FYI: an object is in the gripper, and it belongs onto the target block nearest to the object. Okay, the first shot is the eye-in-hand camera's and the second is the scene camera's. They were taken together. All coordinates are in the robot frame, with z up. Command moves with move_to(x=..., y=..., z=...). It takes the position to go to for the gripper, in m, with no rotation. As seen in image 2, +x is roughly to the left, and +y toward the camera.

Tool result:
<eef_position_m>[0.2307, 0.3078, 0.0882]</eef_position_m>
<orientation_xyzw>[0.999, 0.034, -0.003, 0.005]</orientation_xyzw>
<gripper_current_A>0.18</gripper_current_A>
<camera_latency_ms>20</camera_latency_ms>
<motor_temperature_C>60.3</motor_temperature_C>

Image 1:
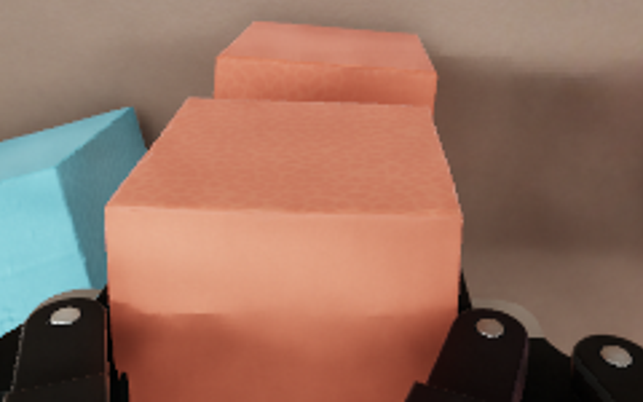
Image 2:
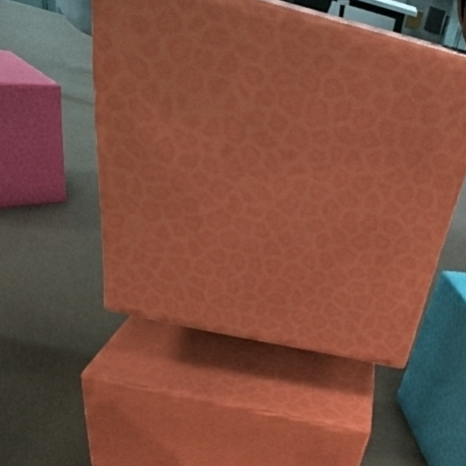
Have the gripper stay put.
move_to(x=0.2307, y=0.3078, z=0.0882)

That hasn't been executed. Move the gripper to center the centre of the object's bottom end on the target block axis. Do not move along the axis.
move_to(x=0.2313, y=0.3127, z=0.0882)

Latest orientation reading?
[0.999, 0.034, -0.003, 0.005]
